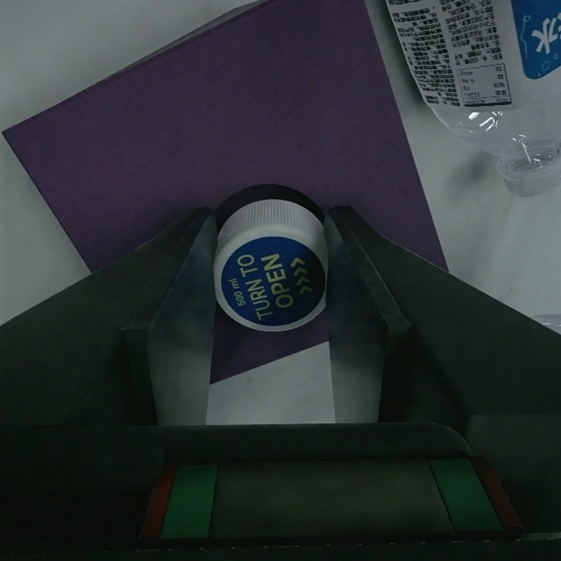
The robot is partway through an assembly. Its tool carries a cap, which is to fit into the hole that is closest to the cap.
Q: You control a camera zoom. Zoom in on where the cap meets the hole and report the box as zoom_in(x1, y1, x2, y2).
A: zoom_in(150, 140, 400, 390)
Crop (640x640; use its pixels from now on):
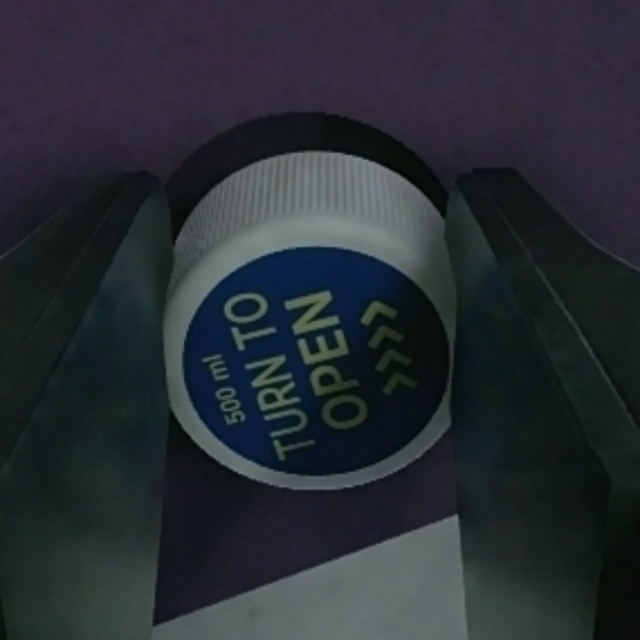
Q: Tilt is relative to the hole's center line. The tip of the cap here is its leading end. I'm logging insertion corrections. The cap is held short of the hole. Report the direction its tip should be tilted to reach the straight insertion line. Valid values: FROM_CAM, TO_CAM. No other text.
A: FROM_CAM
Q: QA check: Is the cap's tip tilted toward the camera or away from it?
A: The tip is tilted 6° toward the camera.
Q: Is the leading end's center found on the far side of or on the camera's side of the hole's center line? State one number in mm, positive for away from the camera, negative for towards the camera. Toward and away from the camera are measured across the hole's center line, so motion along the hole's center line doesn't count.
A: 0.2
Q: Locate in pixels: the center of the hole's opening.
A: (304, 272)
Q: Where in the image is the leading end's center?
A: (315, 288)
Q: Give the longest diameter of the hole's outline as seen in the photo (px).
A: 323 px
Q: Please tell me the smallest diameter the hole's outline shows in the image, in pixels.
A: 303 px
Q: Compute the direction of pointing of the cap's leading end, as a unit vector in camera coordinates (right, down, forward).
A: [-0.02, -0.51, 0.86]
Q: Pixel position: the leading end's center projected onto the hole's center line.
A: (304, 286)
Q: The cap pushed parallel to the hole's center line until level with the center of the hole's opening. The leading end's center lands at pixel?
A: (315, 274)
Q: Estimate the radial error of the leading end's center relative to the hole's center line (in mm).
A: 1.2 mm
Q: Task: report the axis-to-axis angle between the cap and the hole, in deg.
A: 6°
